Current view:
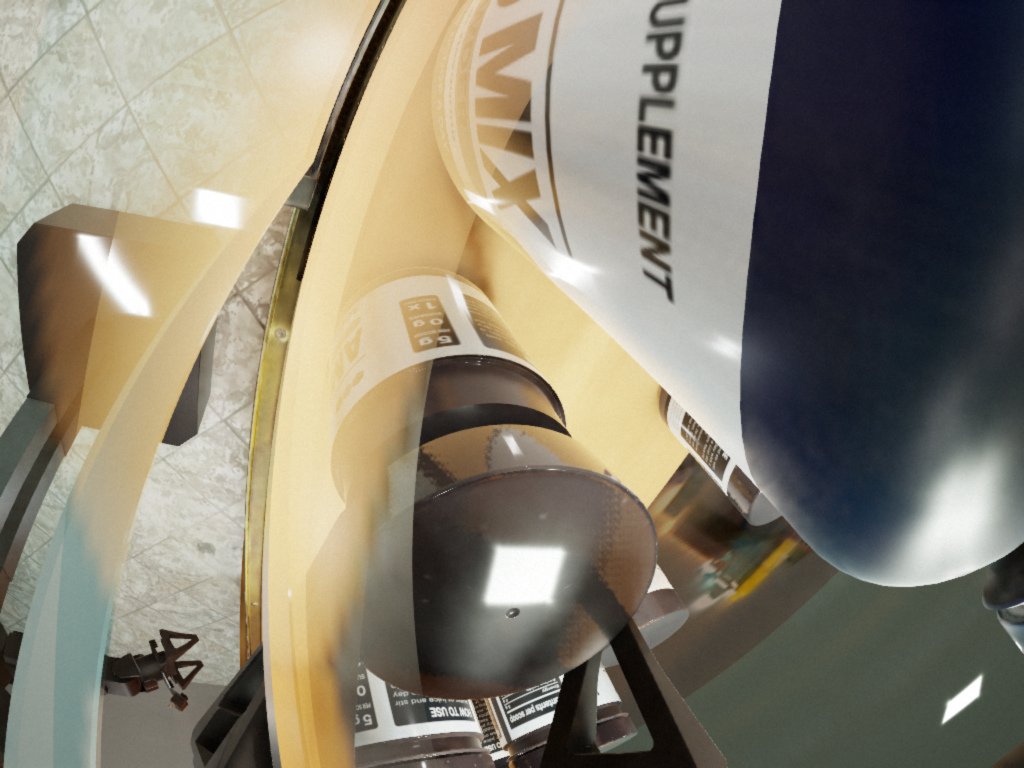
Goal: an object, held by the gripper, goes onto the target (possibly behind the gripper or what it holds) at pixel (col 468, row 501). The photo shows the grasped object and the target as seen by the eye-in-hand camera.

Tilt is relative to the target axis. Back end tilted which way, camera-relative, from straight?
Toward the camera.

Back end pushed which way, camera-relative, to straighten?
Away from the camera.

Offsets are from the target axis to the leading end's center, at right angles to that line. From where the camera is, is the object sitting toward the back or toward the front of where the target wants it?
back

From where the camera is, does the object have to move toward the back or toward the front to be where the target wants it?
front
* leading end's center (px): (489, 557)
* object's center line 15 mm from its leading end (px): (502, 589)
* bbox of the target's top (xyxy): [345, 403, 578, 570]
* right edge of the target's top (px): (580, 460)
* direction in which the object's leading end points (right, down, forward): [-0.29, -0.33, 0.90]
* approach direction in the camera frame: [-0.33, -0.55, 0.77]
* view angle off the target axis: 51°
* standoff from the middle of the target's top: 23.2 mm
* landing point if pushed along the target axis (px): (469, 503)
